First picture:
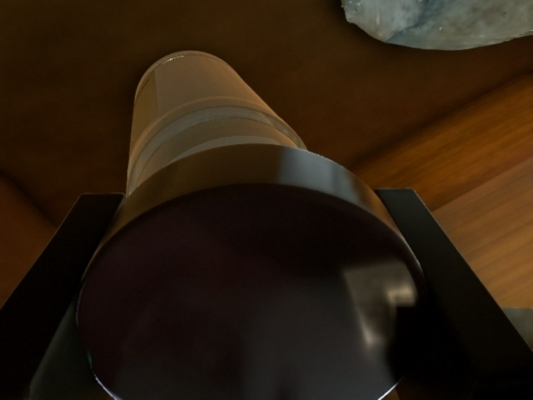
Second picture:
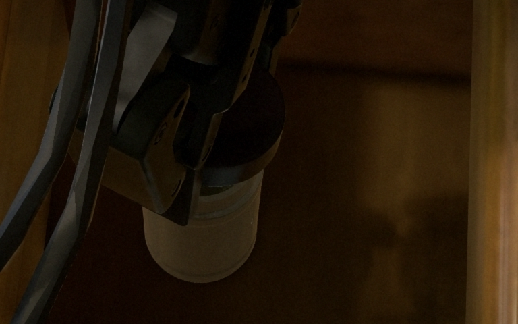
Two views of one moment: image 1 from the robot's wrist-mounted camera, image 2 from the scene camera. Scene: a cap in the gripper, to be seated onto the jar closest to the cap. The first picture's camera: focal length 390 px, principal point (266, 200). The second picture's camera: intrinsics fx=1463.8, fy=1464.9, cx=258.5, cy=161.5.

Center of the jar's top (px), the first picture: (238, 231)
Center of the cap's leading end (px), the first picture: (253, 279)
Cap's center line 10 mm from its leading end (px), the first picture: (255, 331)
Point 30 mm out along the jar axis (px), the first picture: (287, 357)
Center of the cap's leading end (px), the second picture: (209, 125)
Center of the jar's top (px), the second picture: (200, 145)
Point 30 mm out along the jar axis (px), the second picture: (199, 109)
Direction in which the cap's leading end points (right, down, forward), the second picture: [-0.14, 0.52, 0.84]
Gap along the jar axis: 17.4 mm
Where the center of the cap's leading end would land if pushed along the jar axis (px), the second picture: (210, 146)
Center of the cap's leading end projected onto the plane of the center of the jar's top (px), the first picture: (231, 220)

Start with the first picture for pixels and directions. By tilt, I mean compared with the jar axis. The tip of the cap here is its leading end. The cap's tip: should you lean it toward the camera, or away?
toward

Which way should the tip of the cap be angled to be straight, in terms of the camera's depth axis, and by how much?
Toward the camera, 4°

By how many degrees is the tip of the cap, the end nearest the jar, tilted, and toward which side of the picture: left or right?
12° to the right

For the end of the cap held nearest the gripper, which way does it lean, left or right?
left

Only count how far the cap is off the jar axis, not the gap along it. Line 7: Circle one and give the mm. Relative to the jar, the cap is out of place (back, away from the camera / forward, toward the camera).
Forward, toward the camera, 2.9 mm
